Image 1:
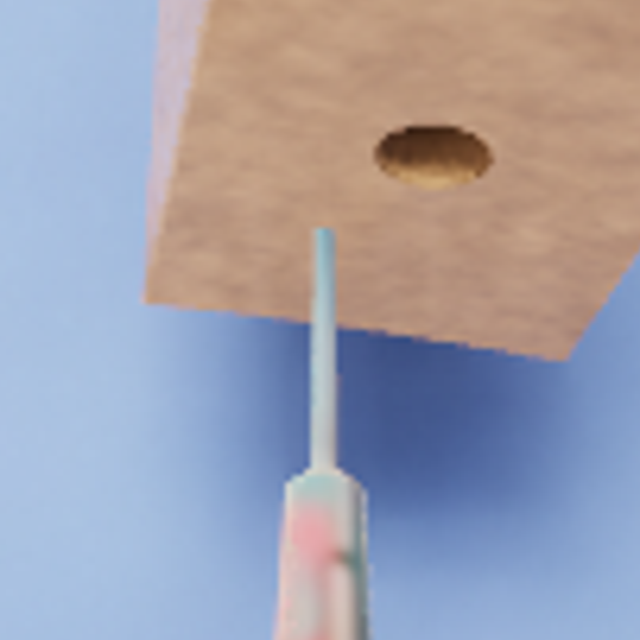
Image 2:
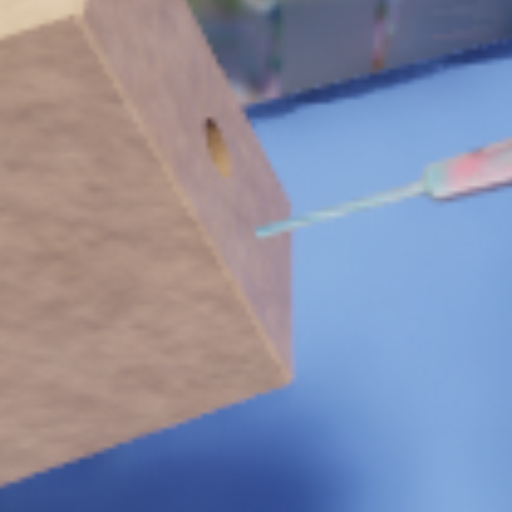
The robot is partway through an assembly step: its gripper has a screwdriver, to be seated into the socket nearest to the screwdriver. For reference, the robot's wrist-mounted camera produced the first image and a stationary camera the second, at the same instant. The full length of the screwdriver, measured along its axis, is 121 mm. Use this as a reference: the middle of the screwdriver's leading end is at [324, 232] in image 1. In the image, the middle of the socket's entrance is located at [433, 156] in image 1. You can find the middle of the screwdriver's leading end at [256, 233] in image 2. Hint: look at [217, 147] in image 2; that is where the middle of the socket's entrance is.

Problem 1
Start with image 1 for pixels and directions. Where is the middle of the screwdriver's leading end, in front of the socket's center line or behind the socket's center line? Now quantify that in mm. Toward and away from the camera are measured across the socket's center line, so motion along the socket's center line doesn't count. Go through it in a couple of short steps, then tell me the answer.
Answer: Image 1: leading end at [324, 232], socket at [433, 156]
Image 2: leading end at [256, 233], socket at [217, 147]
Let g be the gap along the axis, d the offset away from image 1's camera, and s the offset to the right in image 1
s ≈ -6.8 mm
In image 1 it looks 5.2 mm out along the axis: 0.77 g + 0.64 d + 0.02 s = 5.2
In image 2 it looks 10.1 mm across the axis (down is positive): 0.7 d - 0.71 s = 10.1
Solving: g = 0.7 mm, d = 7.5 mm
Answer: behind, 7.5 mm
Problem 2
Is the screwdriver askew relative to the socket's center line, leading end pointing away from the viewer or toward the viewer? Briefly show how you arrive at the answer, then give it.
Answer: If it were straight, the screwdriver would be seen about 53° from end-on
It's seen about 58° from end-on
Its rear end leans 58 - 53 = 5° away from the viewer, so its leading end points toward the viewer
Answer: toward
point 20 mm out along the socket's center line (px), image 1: [440, 416]
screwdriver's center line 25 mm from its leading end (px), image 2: [482, 170]
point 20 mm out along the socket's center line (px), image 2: [397, 87]
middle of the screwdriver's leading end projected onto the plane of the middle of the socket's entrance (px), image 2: [249, 235]
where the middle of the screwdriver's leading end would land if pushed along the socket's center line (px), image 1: [324, 223]
